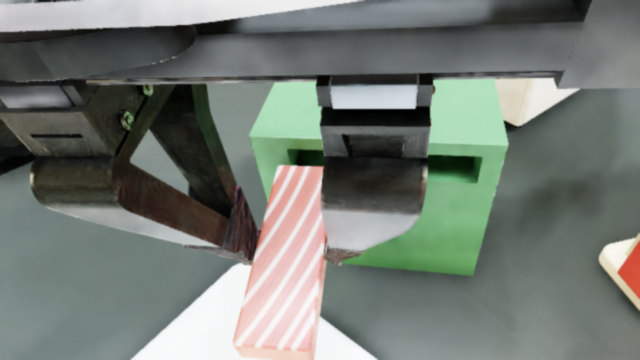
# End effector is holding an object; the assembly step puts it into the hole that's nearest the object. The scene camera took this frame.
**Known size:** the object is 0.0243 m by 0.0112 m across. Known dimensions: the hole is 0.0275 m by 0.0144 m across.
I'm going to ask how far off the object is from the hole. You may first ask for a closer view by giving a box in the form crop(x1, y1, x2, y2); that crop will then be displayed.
crop(150, 70, 440, 360)
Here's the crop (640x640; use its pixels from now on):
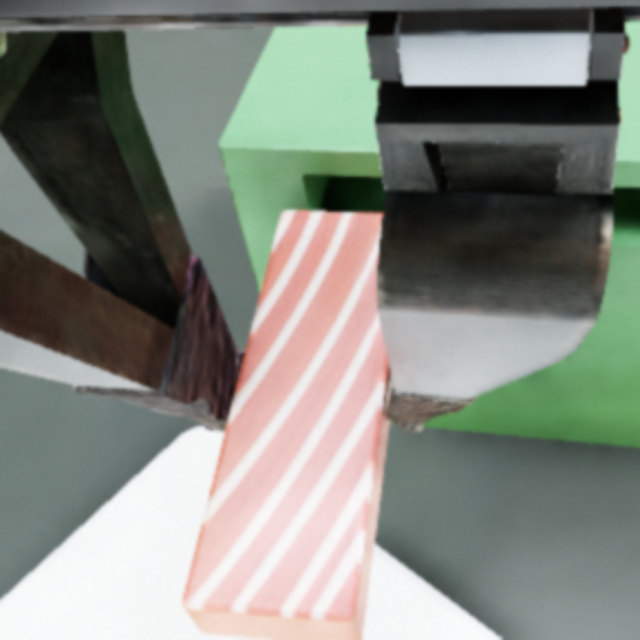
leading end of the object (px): (347, 229)
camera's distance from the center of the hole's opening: 17.6 cm
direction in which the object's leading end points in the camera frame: [0.12, -0.75, 0.65]
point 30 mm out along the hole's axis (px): (344, 324)
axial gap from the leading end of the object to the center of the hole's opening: 4 mm
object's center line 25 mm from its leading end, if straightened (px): (318, 328)
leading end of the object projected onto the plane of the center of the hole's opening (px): (351, 216)
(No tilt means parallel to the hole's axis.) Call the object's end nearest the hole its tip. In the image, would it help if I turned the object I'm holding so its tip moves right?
Yes
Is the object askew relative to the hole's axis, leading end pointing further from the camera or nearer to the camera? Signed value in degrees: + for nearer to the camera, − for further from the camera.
3
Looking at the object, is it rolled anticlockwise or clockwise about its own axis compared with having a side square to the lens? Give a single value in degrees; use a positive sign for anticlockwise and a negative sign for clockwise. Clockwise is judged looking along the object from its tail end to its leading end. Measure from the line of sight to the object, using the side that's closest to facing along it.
13
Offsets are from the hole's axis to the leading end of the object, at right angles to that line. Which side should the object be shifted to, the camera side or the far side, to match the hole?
The camera side, 5 mm.
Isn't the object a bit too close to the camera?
No
